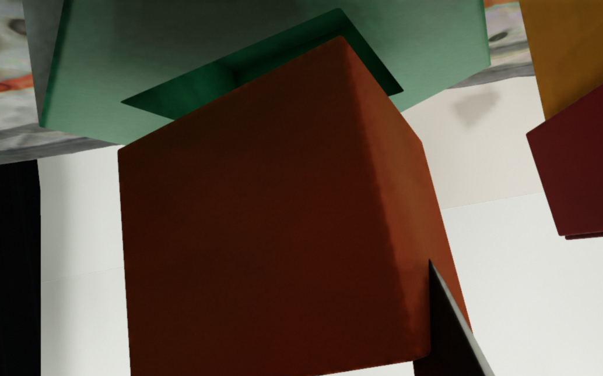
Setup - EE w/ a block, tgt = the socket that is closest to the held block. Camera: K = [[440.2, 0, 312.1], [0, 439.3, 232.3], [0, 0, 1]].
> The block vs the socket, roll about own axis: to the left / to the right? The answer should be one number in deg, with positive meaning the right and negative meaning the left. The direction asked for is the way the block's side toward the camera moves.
-2
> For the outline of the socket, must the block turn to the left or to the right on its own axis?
right
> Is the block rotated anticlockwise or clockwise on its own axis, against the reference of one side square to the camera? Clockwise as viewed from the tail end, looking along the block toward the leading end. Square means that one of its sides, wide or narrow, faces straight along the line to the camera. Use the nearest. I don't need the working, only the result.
anticlockwise
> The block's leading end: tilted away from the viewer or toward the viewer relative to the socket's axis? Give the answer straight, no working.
away
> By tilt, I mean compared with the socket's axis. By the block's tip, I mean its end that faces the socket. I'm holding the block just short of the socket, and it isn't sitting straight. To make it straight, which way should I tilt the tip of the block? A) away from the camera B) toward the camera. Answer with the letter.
B
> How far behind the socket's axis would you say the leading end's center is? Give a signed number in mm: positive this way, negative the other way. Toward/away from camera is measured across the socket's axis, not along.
-7.3
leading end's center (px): (285, 144)
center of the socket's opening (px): (277, 96)
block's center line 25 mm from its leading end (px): (300, 235)
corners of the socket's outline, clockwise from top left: (118, 102), (339, 6), (404, 91), (245, 143)
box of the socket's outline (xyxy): [118, 6, 404, 143]
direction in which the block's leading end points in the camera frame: [-0.17, -0.95, 0.27]
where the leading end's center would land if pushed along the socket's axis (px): (274, 85)
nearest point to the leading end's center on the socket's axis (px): (287, 151)
